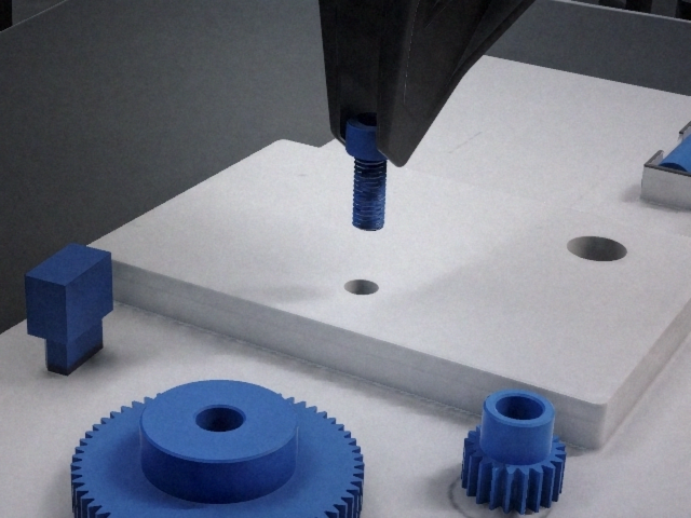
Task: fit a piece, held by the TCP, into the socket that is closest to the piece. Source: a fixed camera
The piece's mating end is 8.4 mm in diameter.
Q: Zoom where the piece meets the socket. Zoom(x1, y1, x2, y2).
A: zoom(240, 100, 510, 370)
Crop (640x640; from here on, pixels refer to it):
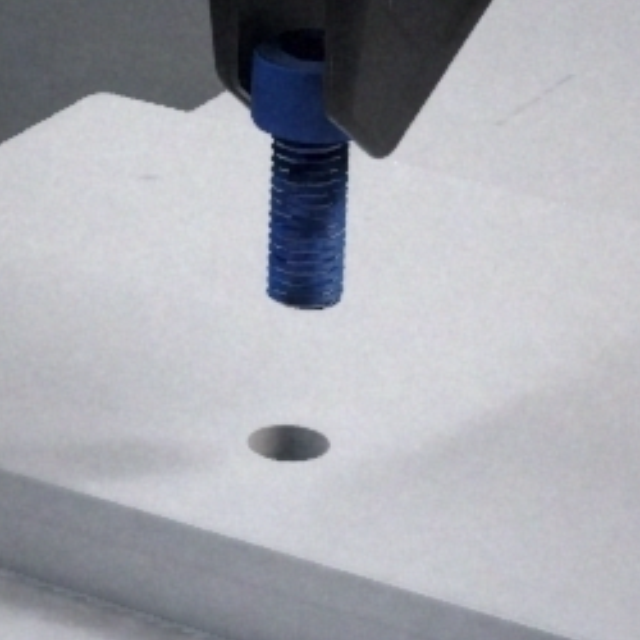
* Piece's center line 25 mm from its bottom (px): (316, 77)
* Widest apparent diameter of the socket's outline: 82 px
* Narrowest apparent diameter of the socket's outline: 36 px
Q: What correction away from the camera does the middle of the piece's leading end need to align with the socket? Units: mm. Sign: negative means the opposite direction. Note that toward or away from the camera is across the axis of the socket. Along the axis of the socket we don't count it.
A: 3.4
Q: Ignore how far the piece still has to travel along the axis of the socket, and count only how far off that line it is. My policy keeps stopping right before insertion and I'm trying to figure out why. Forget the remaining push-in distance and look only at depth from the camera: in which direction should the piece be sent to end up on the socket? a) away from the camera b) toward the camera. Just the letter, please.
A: a
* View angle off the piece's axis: 65 degrees
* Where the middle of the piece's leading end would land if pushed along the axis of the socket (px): (295, 456)
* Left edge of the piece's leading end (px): (265, 293)
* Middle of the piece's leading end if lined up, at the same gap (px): (297, 282)
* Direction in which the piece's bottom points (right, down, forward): [-0.04, 0.90, 0.44]
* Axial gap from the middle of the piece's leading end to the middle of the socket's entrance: 19.3 mm
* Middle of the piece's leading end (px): (304, 295)
